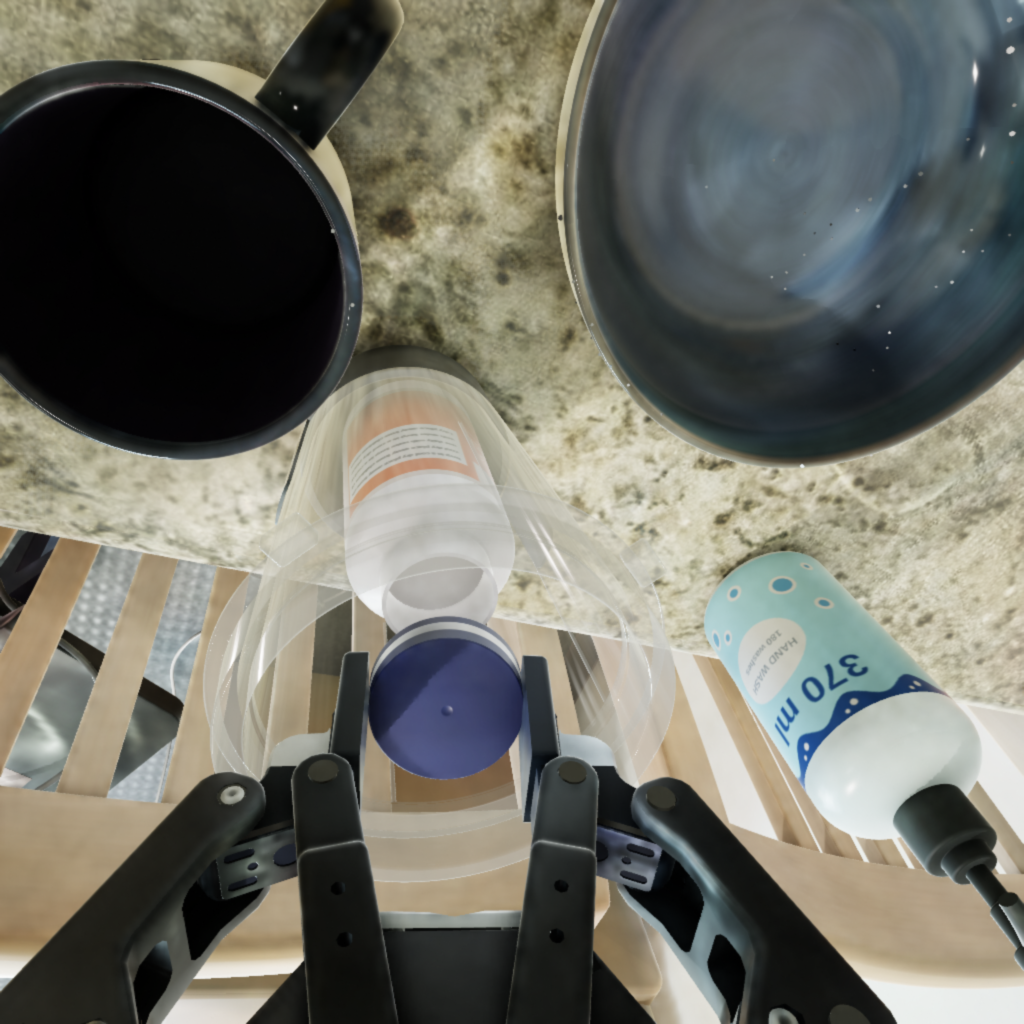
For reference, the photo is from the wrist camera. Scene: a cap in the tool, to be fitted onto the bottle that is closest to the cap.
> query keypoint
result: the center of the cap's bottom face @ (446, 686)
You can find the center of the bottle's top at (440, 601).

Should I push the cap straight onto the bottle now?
Not yet. Tilt the cap's back end 4° to the right and 18° away from the viewer, pivoting on its leading end. Shift the cap 2.8 mm to the right and 16.7 mm toward the viewer. Then guide it straight on.
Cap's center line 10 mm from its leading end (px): (446, 704)
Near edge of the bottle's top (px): (431, 553)
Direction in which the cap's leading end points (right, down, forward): [-0.10, -0.23, 0.97]
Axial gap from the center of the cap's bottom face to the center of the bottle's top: 14.9 mm
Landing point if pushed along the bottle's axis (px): (439, 649)
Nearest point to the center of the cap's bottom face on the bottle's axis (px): (447, 636)
